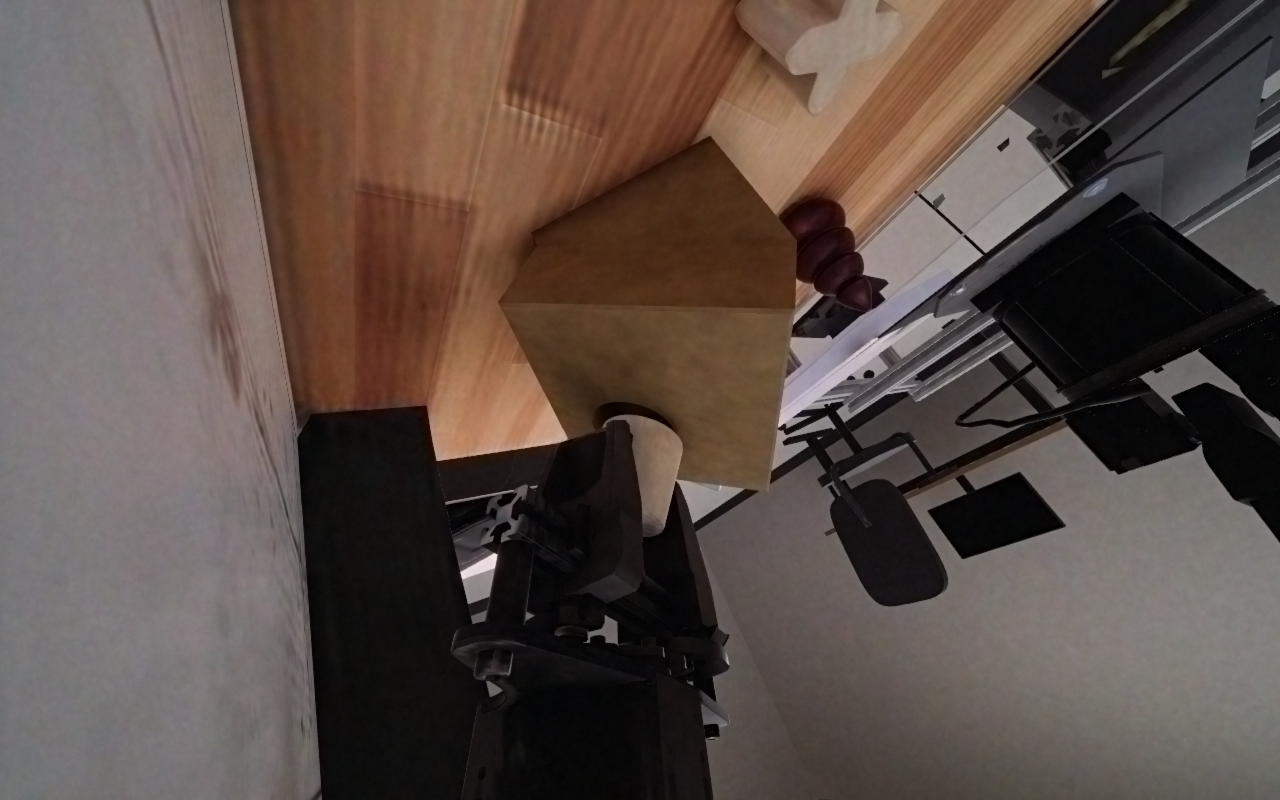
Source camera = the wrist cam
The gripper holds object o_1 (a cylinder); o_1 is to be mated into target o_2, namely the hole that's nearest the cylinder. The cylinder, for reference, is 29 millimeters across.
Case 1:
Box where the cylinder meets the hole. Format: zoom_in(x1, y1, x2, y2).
zoom_in(530, 350, 710, 530)
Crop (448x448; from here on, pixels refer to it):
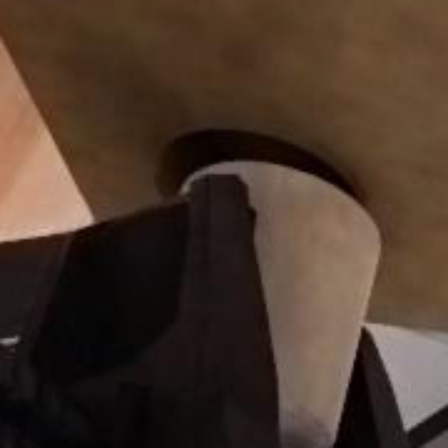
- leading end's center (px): (280, 219)
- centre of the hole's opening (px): (255, 197)
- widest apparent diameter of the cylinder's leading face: 208 px
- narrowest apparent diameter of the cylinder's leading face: 103 px
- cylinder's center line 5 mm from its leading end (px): (271, 249)
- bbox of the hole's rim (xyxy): [153, 129, 359, 255]
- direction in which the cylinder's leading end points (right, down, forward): [0.26, -0.78, 0.57]
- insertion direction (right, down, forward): [0.24, -0.77, 0.59]
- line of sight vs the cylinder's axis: 60°
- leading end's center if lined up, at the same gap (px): (249, 217)
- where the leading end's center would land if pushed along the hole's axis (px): (286, 198)

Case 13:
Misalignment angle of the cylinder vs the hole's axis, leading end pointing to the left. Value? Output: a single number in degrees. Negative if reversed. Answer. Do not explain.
-1

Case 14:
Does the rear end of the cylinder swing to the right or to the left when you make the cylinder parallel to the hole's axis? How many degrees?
right, 1°

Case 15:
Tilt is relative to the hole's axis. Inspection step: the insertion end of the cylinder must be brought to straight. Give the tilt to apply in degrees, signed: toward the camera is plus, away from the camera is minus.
-2°

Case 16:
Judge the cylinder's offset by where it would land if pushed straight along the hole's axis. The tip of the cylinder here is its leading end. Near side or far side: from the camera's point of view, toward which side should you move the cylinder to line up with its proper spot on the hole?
Far side

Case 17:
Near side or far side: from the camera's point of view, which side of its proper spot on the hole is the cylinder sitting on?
Near side
